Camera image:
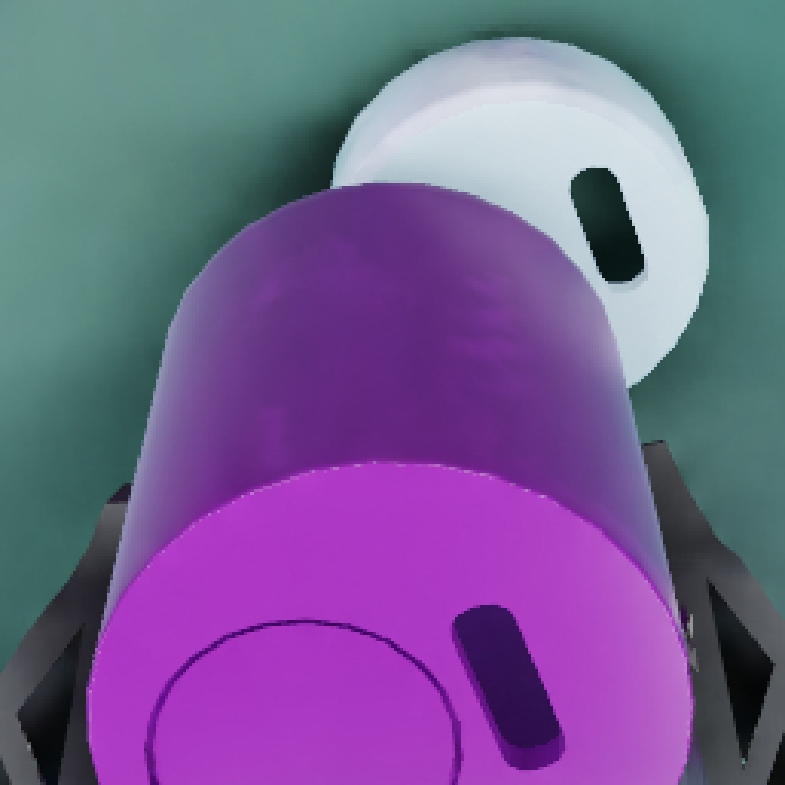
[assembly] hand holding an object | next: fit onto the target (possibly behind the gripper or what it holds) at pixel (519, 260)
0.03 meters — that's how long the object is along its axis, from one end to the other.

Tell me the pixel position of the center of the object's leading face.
(391, 390)
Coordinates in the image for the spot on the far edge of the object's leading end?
(417, 585)
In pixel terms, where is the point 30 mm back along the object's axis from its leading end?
(391, 725)
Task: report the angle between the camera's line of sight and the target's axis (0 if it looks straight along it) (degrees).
27 degrees
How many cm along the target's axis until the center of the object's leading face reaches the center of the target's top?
0.3 cm
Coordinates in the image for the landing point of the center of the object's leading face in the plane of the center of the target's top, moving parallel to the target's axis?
(390, 366)
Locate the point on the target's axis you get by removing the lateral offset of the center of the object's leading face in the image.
(524, 282)
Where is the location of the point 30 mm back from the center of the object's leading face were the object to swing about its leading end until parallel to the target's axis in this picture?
(408, 729)
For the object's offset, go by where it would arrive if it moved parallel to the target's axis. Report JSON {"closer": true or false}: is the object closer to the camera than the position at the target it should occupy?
{"closer": false}
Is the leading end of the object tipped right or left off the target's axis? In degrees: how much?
Right, 1 degree
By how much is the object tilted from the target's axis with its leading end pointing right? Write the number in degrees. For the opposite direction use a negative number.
1
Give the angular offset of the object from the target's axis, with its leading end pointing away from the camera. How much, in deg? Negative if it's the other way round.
1
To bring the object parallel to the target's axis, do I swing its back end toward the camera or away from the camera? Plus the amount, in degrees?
Away, 1 degree
